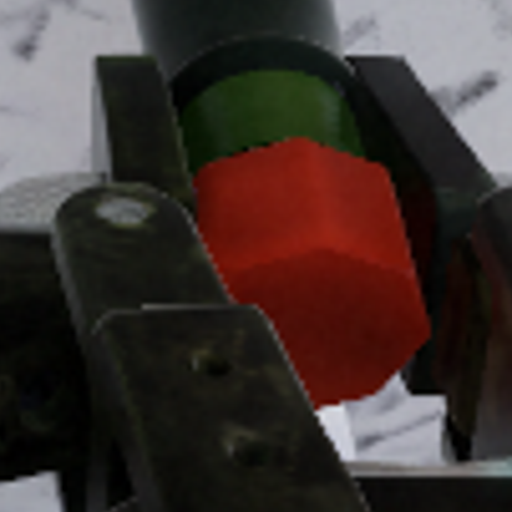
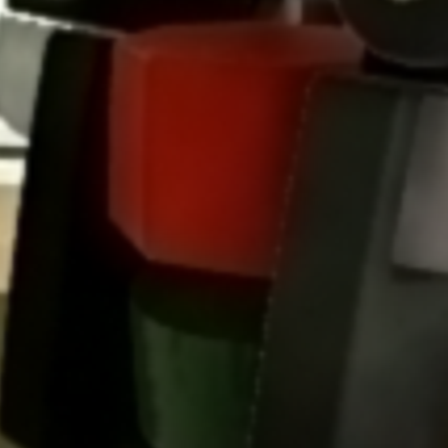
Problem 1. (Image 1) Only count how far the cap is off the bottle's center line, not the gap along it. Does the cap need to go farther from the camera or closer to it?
Farther from the camera, by 2 mm.
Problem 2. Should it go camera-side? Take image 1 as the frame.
No.
